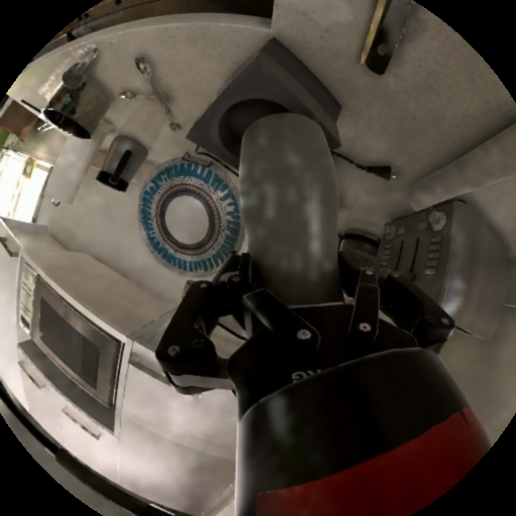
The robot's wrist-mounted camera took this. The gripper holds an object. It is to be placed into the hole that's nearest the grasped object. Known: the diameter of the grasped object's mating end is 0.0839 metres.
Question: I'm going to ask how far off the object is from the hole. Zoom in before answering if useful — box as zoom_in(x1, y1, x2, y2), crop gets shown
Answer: zoom_in(110, 50, 430, 370)
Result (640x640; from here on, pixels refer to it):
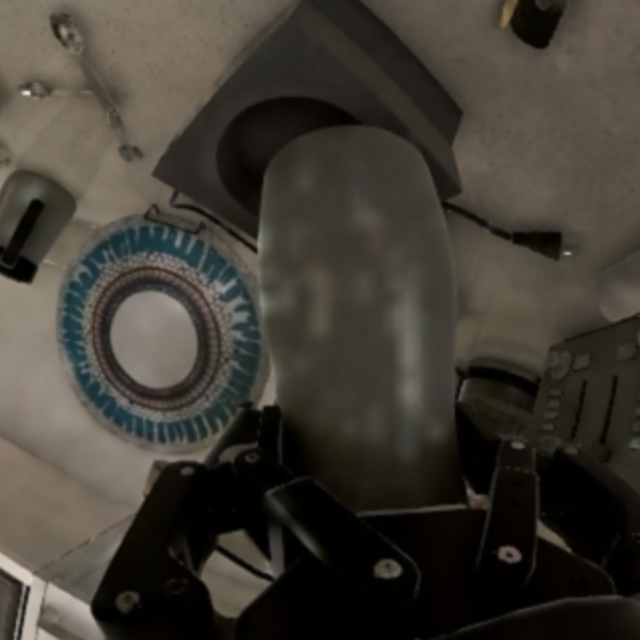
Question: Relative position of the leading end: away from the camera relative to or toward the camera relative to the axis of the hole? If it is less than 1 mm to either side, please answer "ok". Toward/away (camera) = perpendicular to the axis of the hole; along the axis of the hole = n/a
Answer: Toward
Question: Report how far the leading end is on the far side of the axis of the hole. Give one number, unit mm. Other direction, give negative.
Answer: -5
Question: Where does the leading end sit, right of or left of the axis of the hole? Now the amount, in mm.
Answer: Right, 25 mm
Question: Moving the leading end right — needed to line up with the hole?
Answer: No
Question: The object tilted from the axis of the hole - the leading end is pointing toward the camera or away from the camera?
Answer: Toward
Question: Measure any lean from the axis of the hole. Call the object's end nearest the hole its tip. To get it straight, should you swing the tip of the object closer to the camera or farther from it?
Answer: farther
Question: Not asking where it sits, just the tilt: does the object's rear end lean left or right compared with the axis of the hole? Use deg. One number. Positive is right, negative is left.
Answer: +10
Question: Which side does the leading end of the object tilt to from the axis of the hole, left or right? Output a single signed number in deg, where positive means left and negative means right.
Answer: +10
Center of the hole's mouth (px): (297, 168)
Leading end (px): (346, 179)
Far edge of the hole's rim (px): (291, 226)
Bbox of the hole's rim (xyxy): [216, 96, 381, 227]
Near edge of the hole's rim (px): (305, 96)
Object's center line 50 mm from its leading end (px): (355, 266)
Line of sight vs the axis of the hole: 35°
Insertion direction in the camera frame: [0.12, -0.92, 0.36]
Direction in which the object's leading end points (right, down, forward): [-0.03, -0.99, 0.13]
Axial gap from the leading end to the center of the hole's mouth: 11 mm
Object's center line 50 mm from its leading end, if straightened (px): (340, 249)
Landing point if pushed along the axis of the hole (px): (347, 168)
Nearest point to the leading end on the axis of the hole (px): (295, 180)
